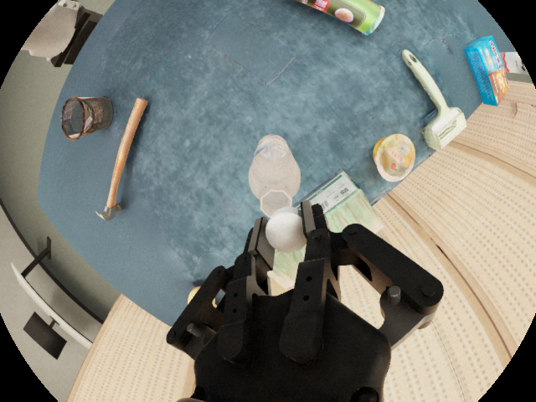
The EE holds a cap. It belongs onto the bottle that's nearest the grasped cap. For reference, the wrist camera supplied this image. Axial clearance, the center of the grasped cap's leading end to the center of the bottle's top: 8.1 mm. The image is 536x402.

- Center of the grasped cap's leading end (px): [289, 226]
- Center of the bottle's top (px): [276, 204]
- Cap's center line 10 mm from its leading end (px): [287, 231]
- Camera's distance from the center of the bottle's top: 14.9 cm
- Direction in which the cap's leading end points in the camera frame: [0.22, -0.25, 0.94]
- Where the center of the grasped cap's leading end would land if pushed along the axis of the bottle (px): [288, 220]
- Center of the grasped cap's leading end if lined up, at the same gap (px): [276, 209]
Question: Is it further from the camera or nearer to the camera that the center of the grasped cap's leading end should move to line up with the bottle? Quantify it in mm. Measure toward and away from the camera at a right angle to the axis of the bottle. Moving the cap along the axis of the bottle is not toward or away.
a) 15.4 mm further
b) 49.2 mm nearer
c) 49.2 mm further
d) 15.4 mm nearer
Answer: d
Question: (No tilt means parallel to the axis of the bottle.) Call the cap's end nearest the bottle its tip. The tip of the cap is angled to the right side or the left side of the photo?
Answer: It is angled to the right side.
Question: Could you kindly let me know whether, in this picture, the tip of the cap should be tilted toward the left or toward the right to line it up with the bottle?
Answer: The tip should be tilted toward the left.
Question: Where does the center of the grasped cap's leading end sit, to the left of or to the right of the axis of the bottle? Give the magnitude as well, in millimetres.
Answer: 8.0 mm right
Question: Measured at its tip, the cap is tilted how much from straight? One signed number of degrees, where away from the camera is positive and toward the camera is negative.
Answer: +12°
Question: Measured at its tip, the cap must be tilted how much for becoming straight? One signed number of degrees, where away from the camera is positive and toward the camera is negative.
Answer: -12°
